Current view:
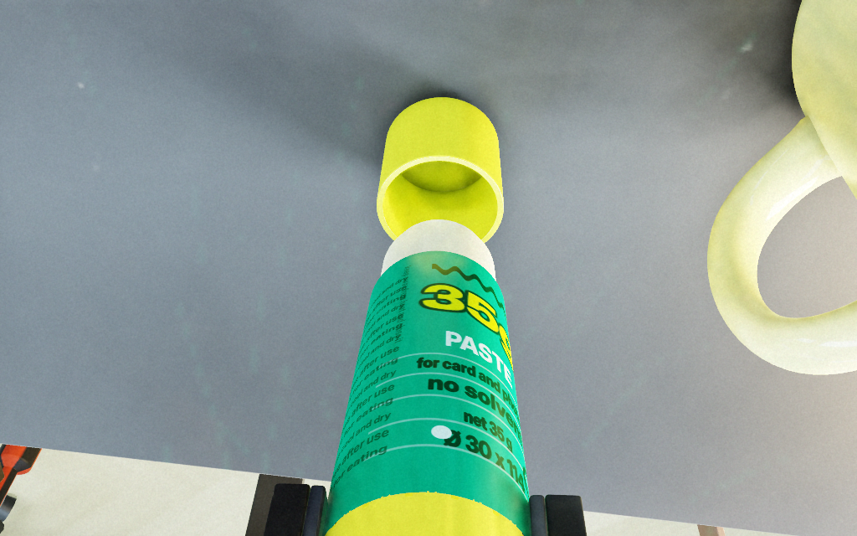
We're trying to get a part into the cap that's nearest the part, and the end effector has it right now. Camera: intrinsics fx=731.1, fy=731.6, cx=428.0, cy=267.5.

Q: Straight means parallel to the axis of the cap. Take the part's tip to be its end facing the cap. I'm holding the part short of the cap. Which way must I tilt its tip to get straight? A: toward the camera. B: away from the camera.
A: A
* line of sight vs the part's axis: 26 deg
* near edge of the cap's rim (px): (441, 160)
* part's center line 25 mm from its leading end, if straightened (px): (436, 339)
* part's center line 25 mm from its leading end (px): (436, 315)
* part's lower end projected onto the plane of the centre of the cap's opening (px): (439, 249)
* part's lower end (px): (438, 264)
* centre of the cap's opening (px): (440, 209)
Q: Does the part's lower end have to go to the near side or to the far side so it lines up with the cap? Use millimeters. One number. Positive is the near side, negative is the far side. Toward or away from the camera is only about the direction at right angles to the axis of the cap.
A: 12.8
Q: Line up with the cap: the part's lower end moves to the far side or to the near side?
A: near side
